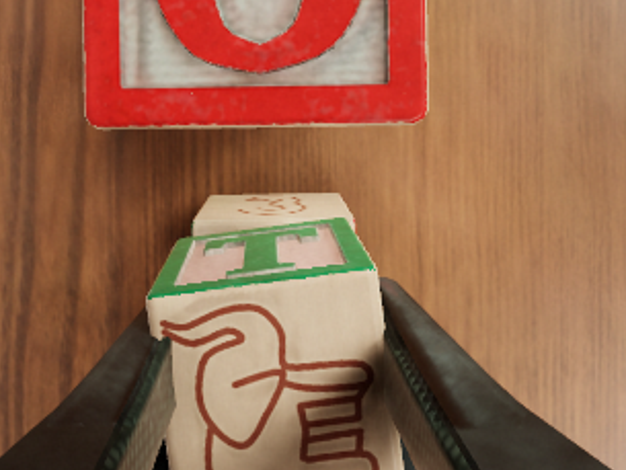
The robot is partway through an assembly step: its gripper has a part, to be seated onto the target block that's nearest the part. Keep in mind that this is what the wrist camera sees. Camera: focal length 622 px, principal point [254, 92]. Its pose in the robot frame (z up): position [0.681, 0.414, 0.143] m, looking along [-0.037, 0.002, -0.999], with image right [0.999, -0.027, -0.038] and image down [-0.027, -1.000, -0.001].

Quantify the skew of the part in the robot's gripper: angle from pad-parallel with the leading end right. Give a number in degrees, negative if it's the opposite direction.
0
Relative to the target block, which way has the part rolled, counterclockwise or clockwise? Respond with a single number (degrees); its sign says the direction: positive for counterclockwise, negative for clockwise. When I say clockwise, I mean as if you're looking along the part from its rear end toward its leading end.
+6
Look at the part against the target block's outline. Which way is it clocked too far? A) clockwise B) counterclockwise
B
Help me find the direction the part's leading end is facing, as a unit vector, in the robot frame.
[-0.02, 0.02, -1.00]
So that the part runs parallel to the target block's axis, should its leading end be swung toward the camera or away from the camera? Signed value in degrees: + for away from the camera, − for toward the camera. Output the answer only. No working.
+1
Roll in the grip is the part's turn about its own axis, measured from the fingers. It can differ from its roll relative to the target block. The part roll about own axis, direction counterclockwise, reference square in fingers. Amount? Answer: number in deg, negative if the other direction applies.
+5
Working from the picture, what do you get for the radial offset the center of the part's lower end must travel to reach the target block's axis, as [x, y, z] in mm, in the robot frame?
[0.3, -0.1, 0.0]
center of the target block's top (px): [274, 301]
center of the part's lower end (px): [272, 312]
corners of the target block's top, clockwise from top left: [189, 221], [356, 218], [360, 382], [193, 383]
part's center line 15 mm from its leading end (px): [274, 350]
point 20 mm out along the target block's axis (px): [274, 346]
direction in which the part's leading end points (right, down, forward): [0.01, -0.02, 1.00]
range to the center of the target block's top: 11.9 cm
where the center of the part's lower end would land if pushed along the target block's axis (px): [273, 300]
